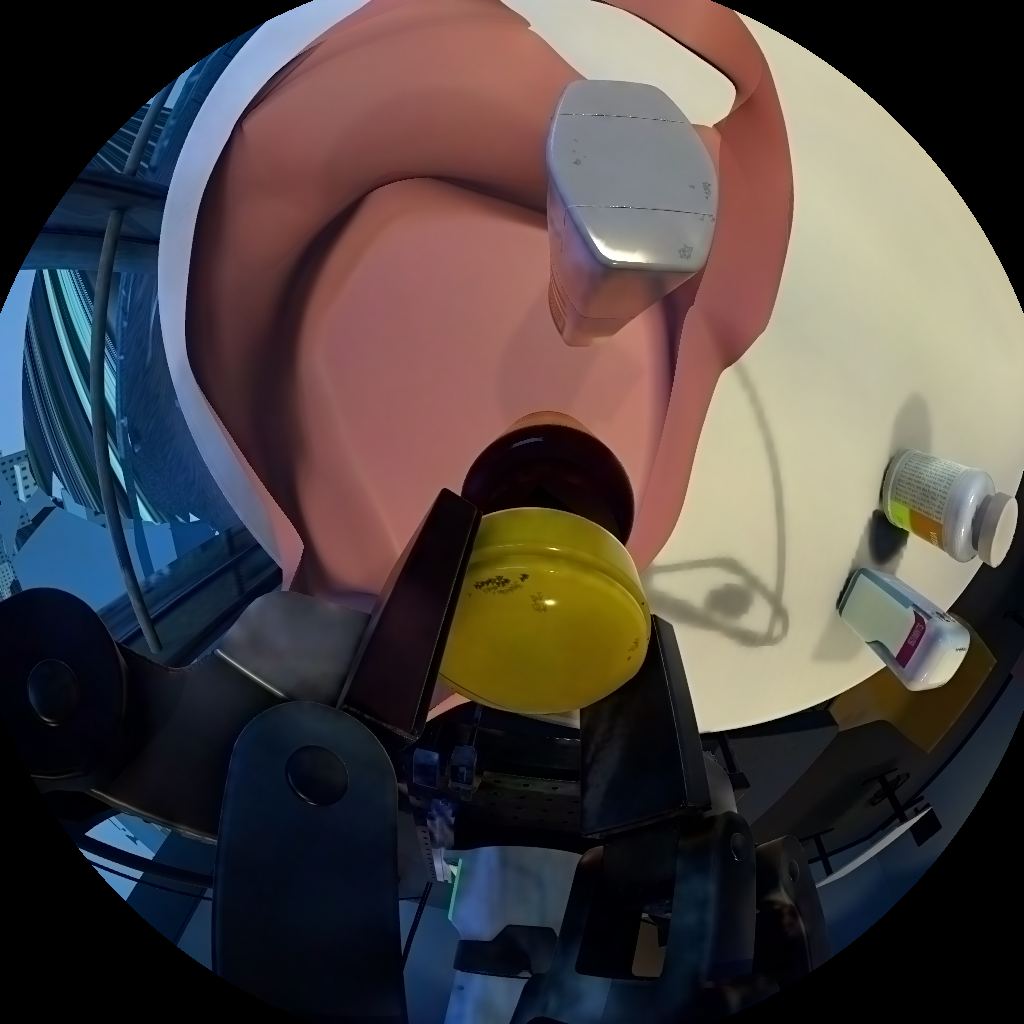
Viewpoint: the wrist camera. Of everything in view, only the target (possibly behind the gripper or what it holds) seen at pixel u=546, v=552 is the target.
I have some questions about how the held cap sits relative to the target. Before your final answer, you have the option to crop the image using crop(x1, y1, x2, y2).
crop(390, 370, 720, 700)
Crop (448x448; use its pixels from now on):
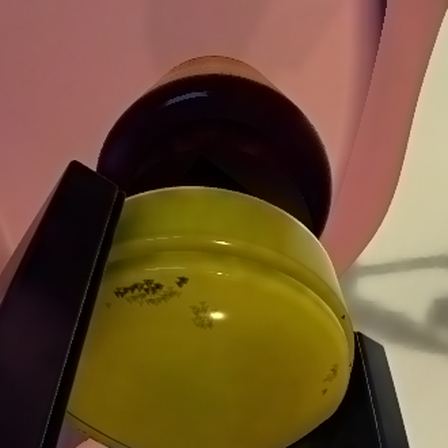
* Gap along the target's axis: 10.3 mm
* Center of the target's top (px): (212, 247)

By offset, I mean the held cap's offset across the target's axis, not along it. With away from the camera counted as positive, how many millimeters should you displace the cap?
-5.2 mm

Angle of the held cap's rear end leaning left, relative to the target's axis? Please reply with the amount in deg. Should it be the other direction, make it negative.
0.4

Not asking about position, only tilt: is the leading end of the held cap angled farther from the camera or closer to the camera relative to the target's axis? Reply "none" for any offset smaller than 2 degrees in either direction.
Closer

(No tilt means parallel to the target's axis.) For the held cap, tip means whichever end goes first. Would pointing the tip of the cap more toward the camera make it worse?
Yes

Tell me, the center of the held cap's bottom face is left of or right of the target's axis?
Left

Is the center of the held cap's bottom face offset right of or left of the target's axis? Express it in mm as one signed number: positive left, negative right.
2.1
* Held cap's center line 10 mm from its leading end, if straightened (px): (192, 351)
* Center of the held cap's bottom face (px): (195, 310)
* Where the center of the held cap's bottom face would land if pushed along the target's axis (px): (198, 276)
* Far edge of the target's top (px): (207, 334)
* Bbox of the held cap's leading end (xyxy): [56, 186, 337, 395]
